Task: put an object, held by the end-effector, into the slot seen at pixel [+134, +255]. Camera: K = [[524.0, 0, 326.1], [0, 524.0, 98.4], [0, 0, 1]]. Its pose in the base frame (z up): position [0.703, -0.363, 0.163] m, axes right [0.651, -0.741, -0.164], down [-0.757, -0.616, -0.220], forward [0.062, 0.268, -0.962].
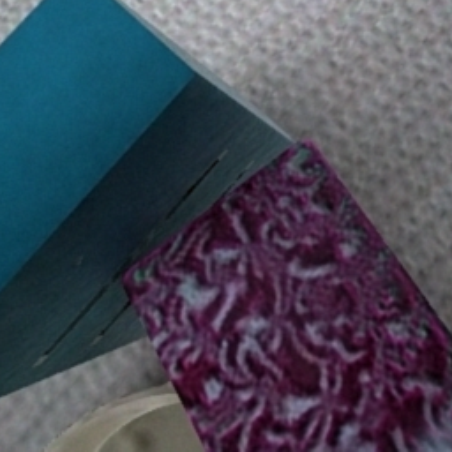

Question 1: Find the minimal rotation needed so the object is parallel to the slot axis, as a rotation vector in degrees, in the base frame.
[6, 0, 12]

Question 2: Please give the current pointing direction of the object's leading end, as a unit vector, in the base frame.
[0.21, 0.97, -0.10]

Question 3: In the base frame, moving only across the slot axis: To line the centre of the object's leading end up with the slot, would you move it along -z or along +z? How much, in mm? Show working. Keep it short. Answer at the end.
Move right ≈ -20.4 mm, along [0.95, 0.00, -0.31]
Move to the far side ≈ 3.1 mm, along [-0.31, 0.00, -0.95]
z: -20.4 × -0.31 + 3.1 × -0.95 = 3.4 mm
Answer: 3.4 mm +z

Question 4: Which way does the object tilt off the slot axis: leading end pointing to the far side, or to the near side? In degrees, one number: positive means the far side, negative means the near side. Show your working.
If it were straight, the object would be seen about 73° from end-on
It's seen about 71° from end-on
Its tail end leans 73 - 71 = 2° to the near side, so its leading end points to the far side
Answer: +2

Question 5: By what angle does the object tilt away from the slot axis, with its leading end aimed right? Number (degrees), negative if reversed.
+14

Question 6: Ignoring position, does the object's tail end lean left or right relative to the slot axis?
Left

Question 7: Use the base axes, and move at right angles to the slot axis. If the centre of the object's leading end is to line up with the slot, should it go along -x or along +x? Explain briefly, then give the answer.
Move right ≈ -20.4 mm, along [0.95, 0.00, -0.31]
Move to the far side ≈ 3.1 mm, along [-0.31, 0.00, -0.95]
x: -20.4 × 0.95 + 3.1 × -0.31 = -20.3 mm
Answer: -x

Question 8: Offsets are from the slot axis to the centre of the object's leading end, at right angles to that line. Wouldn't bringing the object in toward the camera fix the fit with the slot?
No

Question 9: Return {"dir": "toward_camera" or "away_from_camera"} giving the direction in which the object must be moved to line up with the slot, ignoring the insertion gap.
{"dir": "away_from_camera"}

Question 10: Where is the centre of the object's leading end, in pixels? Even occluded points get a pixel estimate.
(213,205)

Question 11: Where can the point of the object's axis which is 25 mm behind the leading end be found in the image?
(267,296)

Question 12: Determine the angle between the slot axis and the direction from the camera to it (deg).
71

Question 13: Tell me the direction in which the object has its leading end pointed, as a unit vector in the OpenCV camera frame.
[-0.56, -0.74, 0.37]

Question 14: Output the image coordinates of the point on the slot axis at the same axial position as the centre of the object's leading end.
(150,272)

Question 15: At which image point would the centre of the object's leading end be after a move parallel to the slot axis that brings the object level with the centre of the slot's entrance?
(197,189)

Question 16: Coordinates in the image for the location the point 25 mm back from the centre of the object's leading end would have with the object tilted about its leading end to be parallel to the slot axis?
(287,278)

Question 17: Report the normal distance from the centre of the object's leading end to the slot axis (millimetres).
20.6
